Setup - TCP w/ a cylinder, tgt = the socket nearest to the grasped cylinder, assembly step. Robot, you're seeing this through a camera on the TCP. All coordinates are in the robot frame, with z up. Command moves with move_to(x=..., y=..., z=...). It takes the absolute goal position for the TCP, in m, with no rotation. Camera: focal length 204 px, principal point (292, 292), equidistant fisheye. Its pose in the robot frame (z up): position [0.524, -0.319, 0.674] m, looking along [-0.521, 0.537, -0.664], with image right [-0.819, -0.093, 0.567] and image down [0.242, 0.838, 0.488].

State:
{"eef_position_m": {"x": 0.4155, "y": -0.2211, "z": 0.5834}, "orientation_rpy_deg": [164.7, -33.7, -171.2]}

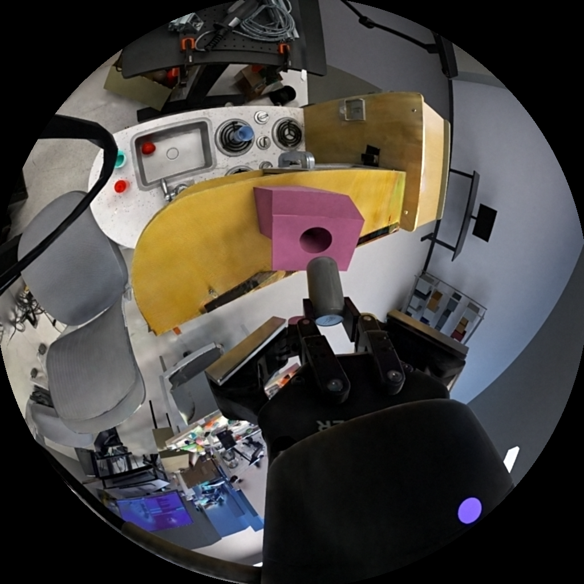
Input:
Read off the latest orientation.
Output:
[164.7, -33.7, -171.2]
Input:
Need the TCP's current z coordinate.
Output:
0.5834 m
